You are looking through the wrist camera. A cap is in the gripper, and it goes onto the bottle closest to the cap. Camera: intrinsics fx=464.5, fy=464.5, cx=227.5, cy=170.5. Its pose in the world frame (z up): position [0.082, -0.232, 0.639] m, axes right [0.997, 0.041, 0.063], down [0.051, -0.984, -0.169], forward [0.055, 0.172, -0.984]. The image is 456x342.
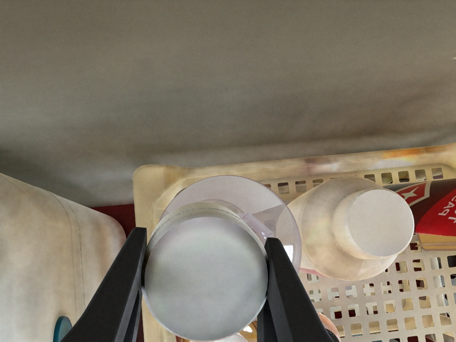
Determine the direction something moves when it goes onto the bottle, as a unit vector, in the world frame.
[0.00, 0.00, -1.00]
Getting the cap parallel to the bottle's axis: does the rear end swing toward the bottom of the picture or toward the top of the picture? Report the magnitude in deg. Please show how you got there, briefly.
Leading end at x=201, y=257
20 mm back along its center line: x=205, y=272
If it were straight, that would be at x=202, y=258
The difference has a component of 13.8 px toward the bottom of the picture
At about 4.12 px/mm, that's 13.8 / 4.12 = 3.3 mm
Its rear end leans asin(3.3 / 20) = 9° that way, so its leading end points toward the top of the picture
=> up, 9 degrees
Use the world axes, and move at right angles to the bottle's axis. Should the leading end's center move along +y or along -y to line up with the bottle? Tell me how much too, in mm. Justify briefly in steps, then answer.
Move right ≈ 12.0 mm, along [1.00, 0.04, 0.00]
Move toward the bottom of the picture ≈ -1.6 mm, along [0.04, -1.00, 0.00]
y: 12.0 × 0.04 + -1.6 × -1.0 = 2.1 mm
=> +y, 2.1 mm
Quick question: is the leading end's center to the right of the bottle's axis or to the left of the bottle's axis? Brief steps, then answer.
Leading end at x=201, y=257, bottle at x=237, y=251
Gap along the axis ≈ 18.5 mm
Pushed straight on, it lands at x=201, y=256
Its miss has a component of 36.3 px left
Scale that way ≈ 3.02 px/mm
Offset = 36.3 / 3.02 = 12.0 mm
=> left
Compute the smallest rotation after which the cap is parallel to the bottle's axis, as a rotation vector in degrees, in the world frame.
[-10, -2, 0]
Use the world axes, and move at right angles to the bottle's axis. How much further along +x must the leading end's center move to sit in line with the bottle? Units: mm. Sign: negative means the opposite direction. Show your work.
Move right ≈ 12.0 mm, along [1.00, 0.04, 0.00]
Move toward the bottom of the picture ≈ -1.6 mm, along [0.04, -1.00, 0.00]
x: 12.0 × 1.0 + -1.6 × 0.04 = 11.9 mm
=> 11.9
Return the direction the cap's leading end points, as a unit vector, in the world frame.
[-0.04, 0.17, -0.99]
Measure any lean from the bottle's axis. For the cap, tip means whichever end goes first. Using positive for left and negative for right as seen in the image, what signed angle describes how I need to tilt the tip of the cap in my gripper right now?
-2°
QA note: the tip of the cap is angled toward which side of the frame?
Left
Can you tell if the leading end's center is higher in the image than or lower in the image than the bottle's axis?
lower
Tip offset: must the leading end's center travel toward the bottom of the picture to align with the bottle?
no
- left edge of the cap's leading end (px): x=145, y=257
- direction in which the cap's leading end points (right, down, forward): [-0.10, 0.00, 1.00]
